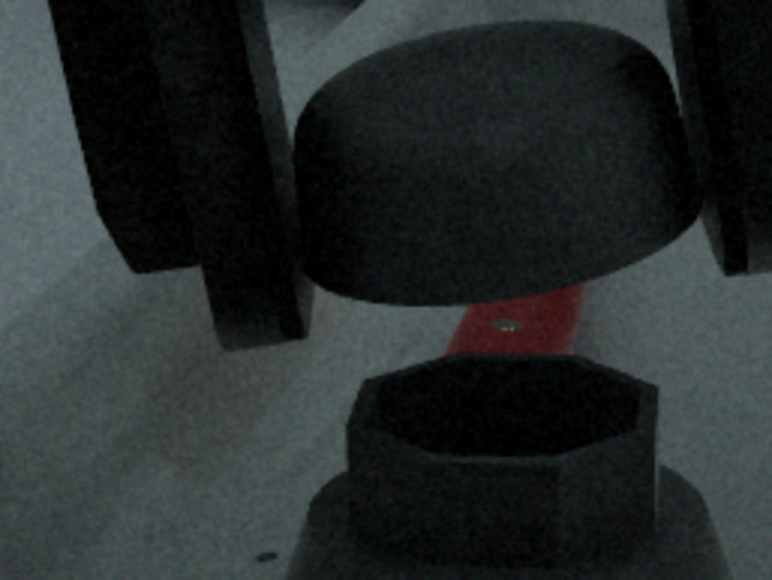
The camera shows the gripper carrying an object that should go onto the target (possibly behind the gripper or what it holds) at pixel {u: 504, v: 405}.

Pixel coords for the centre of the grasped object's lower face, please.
(499, 222)
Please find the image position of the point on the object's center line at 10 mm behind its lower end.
(478, 99)
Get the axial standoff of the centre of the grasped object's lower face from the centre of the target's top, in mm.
14 mm
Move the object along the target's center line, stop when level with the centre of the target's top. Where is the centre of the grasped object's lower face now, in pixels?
(502, 398)
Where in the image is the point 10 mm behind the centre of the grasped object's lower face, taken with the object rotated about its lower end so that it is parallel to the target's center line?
(497, 95)
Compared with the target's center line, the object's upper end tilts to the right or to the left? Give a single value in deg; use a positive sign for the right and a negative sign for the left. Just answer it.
-8.1
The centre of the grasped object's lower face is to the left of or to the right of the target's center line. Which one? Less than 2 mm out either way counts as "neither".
neither
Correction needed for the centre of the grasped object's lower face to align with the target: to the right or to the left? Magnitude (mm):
0 mm
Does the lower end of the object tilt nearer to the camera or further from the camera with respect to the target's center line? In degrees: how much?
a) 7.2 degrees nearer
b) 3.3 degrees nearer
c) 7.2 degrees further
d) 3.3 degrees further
d
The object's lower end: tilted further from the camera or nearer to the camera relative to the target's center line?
Further
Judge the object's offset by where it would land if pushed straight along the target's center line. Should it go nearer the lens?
Yes
